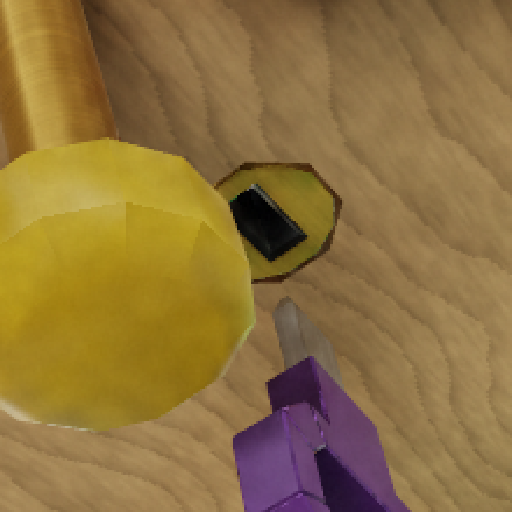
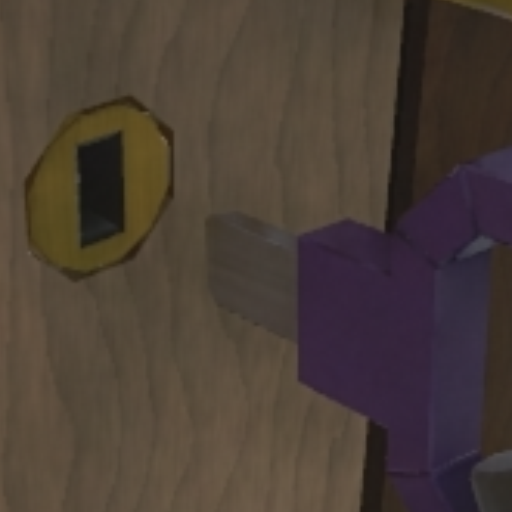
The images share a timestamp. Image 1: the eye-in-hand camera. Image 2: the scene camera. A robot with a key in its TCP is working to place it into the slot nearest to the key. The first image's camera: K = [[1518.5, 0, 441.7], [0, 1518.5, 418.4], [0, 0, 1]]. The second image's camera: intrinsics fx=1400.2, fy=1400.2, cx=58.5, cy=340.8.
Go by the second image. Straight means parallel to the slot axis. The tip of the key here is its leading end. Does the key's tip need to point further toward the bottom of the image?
No

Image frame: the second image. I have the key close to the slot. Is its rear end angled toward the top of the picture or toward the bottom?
Top

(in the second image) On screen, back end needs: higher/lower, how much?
Lower, 4.3°

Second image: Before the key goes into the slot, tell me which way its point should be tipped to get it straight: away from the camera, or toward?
Toward

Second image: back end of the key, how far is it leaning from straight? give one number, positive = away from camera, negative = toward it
-5.7°

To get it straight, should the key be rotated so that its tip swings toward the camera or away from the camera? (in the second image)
Toward the camera
